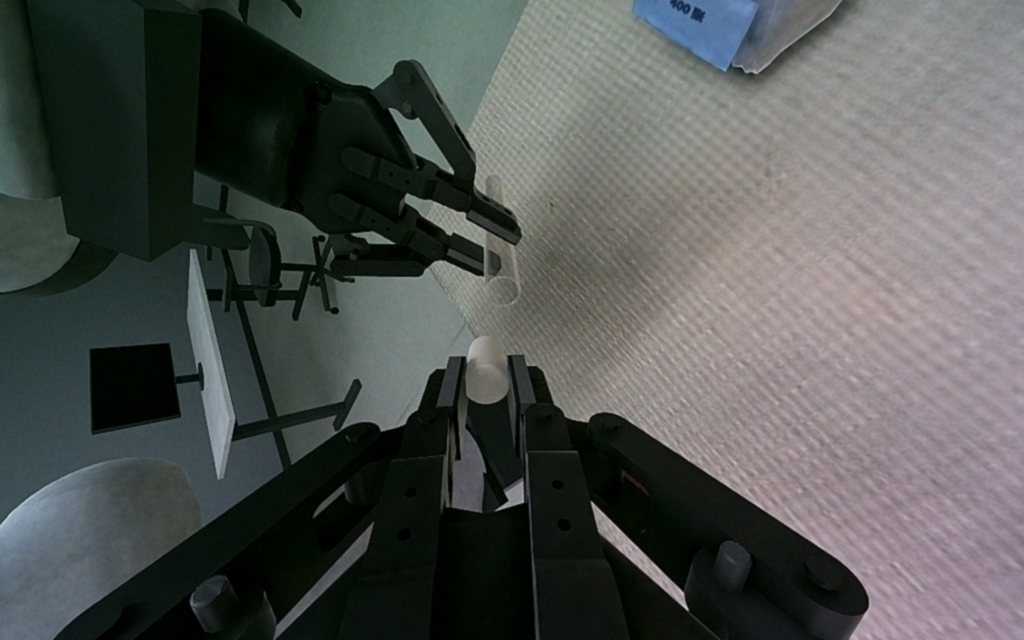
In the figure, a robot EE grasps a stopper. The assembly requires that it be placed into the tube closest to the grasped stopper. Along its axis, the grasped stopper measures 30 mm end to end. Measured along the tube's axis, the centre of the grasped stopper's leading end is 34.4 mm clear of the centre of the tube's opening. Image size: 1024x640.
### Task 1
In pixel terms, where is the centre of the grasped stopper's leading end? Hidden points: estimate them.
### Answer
(486, 349)
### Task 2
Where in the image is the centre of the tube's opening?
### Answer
(502, 292)
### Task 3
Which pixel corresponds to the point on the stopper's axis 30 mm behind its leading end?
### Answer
(486, 386)
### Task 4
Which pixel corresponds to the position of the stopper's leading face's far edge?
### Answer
(487, 364)
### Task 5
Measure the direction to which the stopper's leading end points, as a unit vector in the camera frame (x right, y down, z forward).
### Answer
[-0.07, -0.41, 0.91]
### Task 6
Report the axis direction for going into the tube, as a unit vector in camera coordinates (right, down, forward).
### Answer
[-0.07, -0.62, 0.78]
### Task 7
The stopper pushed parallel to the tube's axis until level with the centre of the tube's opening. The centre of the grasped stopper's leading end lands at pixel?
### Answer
(485, 307)
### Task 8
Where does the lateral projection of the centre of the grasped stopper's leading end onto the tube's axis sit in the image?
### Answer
(506, 333)
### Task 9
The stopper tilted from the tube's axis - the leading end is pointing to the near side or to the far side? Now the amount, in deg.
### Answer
far side, 14 degrees
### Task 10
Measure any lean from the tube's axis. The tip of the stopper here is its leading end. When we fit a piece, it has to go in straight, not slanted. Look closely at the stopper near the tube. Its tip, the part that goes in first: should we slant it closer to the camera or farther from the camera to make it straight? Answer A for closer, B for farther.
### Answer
A
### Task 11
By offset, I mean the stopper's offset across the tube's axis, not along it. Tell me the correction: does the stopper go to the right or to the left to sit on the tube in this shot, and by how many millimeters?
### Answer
To the right, 10 millimeters
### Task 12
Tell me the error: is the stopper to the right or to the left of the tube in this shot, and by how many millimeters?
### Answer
To the left, 10 millimeters
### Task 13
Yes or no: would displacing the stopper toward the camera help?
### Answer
Yes
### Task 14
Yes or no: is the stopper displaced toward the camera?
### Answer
No
